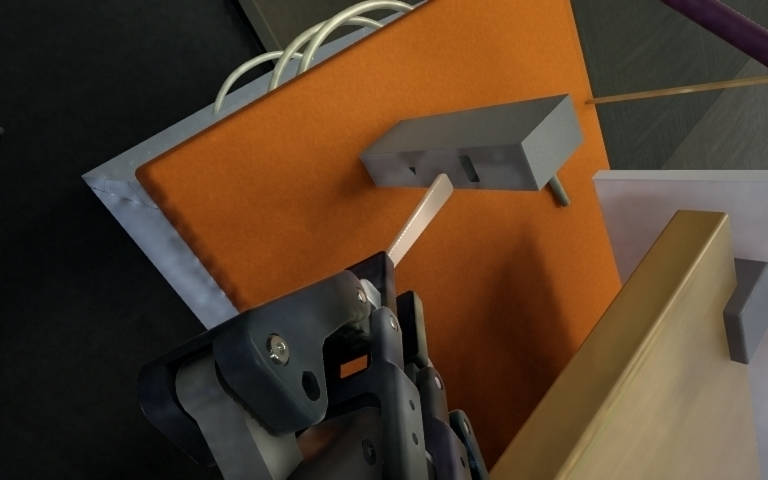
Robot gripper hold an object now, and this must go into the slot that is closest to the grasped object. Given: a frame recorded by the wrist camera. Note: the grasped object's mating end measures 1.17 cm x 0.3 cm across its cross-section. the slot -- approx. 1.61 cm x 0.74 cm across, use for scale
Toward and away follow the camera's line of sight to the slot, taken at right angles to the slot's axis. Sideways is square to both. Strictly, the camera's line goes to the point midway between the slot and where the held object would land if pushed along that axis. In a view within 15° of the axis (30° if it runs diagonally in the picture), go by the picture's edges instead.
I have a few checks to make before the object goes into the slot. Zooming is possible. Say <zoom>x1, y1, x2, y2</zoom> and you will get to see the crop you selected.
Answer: <zoom>370, 100, 500, 230</zoom>
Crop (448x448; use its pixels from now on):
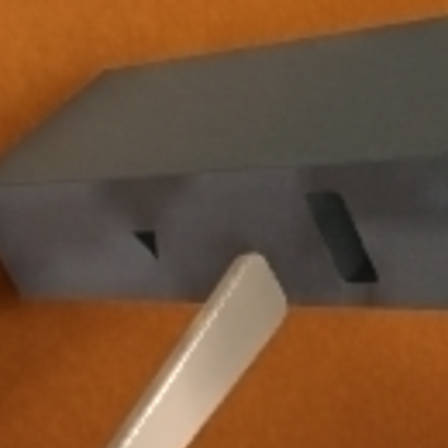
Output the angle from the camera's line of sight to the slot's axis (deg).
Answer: 53
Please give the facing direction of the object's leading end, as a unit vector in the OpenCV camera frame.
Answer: [0.51, -0.67, 0.53]
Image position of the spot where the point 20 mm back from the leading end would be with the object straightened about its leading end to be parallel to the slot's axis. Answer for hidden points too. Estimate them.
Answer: (182, 361)
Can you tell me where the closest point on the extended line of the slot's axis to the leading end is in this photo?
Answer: (293, 285)
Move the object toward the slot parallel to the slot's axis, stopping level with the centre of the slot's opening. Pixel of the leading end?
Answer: (317, 231)
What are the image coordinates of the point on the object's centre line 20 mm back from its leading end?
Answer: (205, 364)
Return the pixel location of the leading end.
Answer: (268, 277)
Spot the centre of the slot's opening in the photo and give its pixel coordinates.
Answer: (341, 238)
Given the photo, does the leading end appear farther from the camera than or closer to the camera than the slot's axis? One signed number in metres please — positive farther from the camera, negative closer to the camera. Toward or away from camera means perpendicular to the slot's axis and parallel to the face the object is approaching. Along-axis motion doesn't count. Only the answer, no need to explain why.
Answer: 0.0031
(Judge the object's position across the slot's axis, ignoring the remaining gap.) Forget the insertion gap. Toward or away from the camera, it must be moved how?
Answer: Toward the camera
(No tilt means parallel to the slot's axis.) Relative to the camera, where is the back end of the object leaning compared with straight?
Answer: Toward the camera
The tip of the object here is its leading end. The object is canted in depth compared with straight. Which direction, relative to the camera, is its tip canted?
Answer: Away from the camera
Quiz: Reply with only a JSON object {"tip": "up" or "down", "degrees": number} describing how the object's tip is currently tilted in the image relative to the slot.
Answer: {"tip": "up", "degrees": 7}
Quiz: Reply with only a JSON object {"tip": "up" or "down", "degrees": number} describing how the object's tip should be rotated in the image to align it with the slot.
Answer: {"tip": "down", "degrees": 7}
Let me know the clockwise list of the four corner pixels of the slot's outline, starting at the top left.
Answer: (301, 192), (339, 190), (381, 283), (343, 282)
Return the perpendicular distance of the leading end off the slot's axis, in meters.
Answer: 0.0045
